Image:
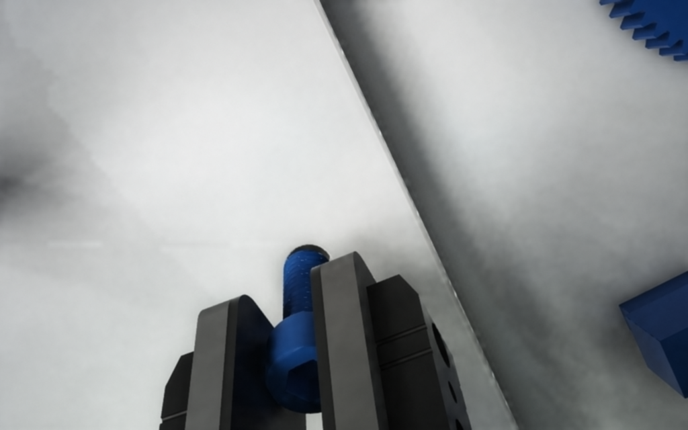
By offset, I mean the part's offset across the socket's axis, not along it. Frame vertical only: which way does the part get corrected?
Toward the bottom
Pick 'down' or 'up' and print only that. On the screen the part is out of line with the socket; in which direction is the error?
up
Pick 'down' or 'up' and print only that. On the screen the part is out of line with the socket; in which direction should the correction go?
down
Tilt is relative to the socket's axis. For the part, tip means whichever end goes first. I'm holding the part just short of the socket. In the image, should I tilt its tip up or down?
Down
